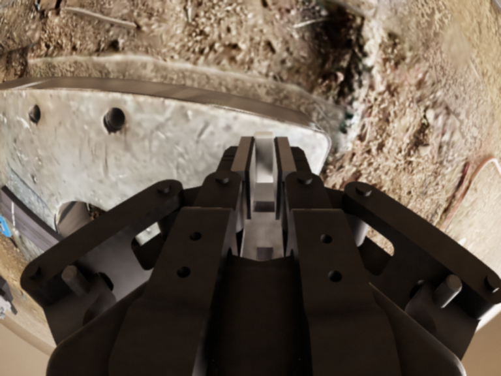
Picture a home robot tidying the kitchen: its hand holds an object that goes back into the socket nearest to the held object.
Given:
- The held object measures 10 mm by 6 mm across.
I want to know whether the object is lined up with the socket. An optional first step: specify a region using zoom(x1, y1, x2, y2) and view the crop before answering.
zoom(190, 120, 320, 250)
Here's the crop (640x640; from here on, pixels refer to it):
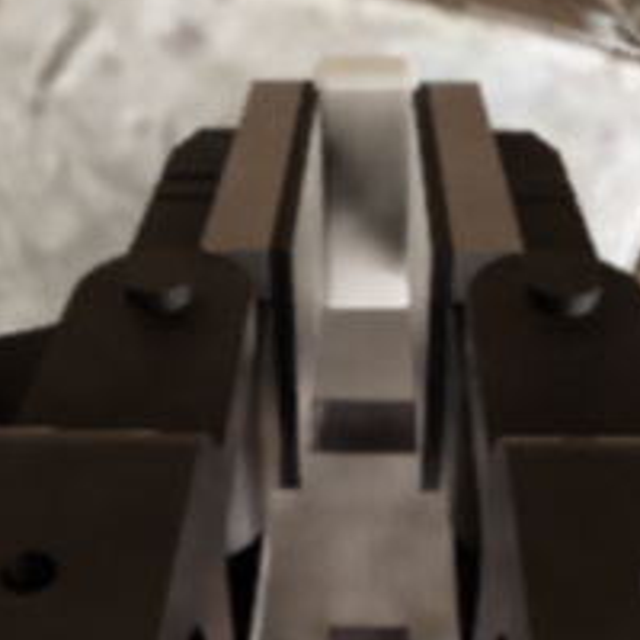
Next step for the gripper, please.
Swing the object's back end 7.9° farther from the camera, pivoting on its leading end. Shift the object 8.9 mm closer to the camera. Then slide it straight in.
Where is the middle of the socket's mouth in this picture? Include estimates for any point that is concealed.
[370, 426]
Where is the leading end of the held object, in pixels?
[366, 296]
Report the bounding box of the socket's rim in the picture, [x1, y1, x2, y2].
[307, 401, 432, 452]
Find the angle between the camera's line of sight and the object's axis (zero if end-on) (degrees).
52.2°
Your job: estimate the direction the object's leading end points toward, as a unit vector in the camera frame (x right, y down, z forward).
[0.04, 0.77, 0.64]
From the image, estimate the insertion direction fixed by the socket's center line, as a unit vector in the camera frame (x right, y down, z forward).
[0.03, 0.85, 0.53]
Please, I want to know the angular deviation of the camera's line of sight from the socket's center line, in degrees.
53.5°
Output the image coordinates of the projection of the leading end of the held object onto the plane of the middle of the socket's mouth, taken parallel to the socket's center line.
[365, 379]
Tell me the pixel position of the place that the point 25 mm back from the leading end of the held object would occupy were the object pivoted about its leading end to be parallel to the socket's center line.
[366, 78]
